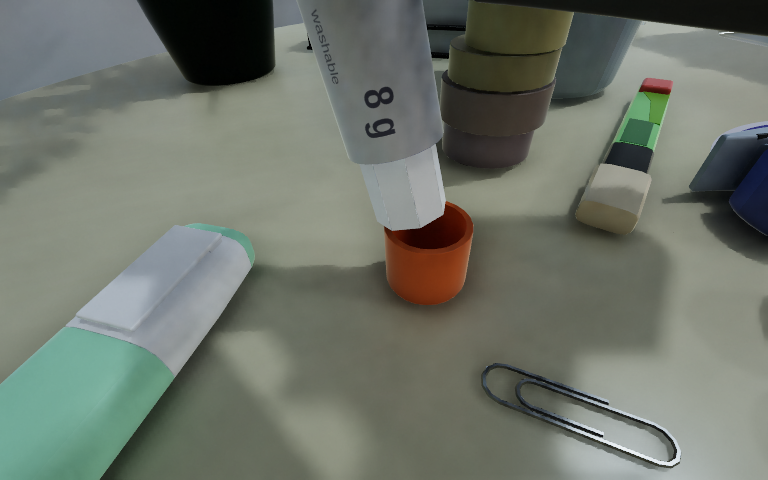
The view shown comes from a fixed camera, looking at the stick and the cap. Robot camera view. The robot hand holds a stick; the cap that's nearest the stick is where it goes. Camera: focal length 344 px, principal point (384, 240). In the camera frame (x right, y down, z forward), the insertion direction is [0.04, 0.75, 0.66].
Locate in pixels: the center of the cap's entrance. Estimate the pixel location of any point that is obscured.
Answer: (428, 223)
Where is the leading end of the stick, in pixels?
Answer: (411, 210)
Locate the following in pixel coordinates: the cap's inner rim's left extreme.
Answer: (390, 222)
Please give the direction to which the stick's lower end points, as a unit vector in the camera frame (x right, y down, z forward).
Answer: [0.25, 0.80, 0.54]
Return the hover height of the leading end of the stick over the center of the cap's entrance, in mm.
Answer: 3.4 mm
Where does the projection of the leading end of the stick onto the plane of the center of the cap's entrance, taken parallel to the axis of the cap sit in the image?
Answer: (411, 221)
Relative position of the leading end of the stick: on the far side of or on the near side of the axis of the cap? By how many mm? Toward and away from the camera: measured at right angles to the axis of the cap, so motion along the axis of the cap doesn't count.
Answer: far side, 0.4 mm
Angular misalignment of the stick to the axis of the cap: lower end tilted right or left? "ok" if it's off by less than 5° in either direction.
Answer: right
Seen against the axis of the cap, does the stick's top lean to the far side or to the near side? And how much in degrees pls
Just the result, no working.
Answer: far side, 6.5°
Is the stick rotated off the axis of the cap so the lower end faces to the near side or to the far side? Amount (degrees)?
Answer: near side, 6.5°
